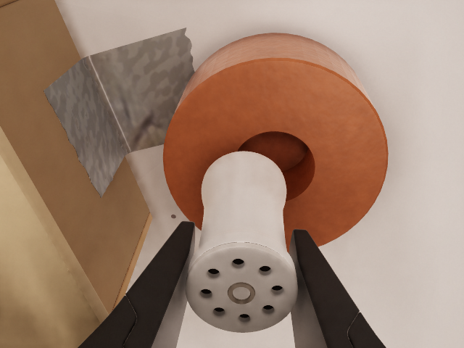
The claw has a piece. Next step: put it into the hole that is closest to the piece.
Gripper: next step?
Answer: Move the piece 10.9 mm to the right. Then slide it straight in.
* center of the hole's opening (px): (273, 168)
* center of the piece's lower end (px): (243, 187)
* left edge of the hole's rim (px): (232, 167)
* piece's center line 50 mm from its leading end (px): (241, 279)
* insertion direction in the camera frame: [0.06, -0.50, 0.86]
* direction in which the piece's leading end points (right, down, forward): [0.03, -0.47, 0.88]
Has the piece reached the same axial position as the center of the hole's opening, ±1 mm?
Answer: no
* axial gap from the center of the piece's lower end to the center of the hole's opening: 13.5 mm
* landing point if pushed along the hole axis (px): (245, 168)
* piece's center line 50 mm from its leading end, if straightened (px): (236, 283)
